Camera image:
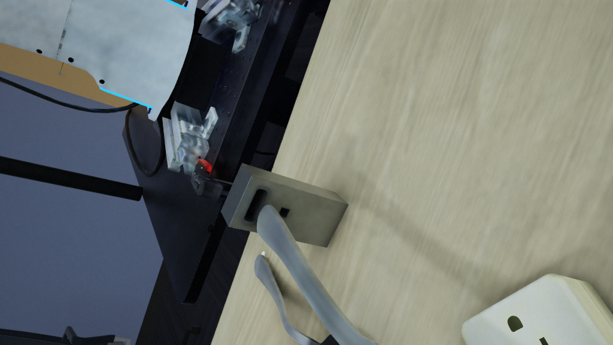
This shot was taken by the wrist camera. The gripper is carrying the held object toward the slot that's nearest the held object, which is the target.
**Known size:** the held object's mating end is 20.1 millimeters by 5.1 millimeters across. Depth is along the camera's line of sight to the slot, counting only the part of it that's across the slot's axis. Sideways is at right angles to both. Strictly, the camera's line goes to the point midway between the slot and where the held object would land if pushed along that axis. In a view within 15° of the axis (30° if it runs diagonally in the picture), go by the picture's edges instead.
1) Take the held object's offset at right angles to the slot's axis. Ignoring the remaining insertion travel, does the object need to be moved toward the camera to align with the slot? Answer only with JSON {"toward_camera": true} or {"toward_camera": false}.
{"toward_camera": true}
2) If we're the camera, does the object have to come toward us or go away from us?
toward us
